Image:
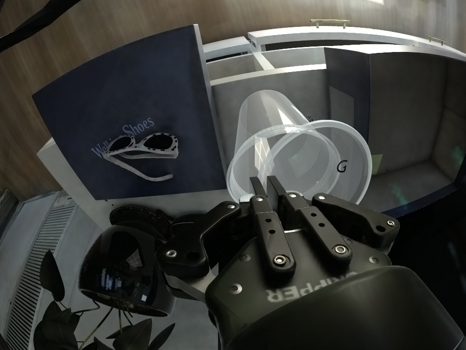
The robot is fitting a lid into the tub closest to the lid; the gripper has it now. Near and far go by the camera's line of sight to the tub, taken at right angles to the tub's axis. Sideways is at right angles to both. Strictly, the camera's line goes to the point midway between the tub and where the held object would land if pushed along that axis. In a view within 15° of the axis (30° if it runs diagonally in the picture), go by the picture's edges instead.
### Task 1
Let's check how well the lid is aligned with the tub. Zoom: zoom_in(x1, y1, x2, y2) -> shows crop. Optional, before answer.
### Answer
zoom_in(140, 10, 420, 290)
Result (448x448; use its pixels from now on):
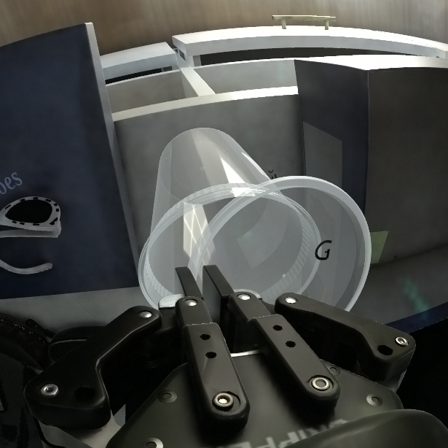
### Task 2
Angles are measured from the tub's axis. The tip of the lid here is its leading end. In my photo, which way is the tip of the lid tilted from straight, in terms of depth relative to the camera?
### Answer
Away from the camera
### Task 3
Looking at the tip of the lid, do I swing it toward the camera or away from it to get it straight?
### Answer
Toward
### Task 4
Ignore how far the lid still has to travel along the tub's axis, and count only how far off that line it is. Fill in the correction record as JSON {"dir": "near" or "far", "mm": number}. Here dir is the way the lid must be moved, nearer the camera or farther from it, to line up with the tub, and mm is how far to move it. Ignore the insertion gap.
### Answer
{"dir": "far", "mm": 1.6}
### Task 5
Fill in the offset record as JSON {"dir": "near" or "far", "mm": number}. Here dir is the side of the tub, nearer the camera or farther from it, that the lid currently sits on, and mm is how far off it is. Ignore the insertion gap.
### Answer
{"dir": "near", "mm": 1.6}
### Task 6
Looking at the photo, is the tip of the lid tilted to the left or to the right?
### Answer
To the left.
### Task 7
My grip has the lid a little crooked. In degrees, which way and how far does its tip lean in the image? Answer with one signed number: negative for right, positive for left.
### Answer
9°
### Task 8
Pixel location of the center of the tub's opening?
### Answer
(233, 273)
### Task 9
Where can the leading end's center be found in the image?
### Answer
(283, 275)
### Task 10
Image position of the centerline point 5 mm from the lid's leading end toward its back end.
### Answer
(287, 279)
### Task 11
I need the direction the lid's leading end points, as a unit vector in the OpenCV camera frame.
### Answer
[-0.05, -0.46, 0.89]
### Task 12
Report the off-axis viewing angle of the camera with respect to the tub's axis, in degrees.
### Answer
47
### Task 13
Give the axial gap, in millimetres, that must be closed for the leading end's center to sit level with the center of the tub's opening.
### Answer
16.7 mm
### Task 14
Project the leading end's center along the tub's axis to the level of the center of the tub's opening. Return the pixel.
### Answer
(275, 255)
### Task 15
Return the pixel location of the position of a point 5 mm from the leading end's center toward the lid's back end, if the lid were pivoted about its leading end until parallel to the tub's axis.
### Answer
(286, 281)
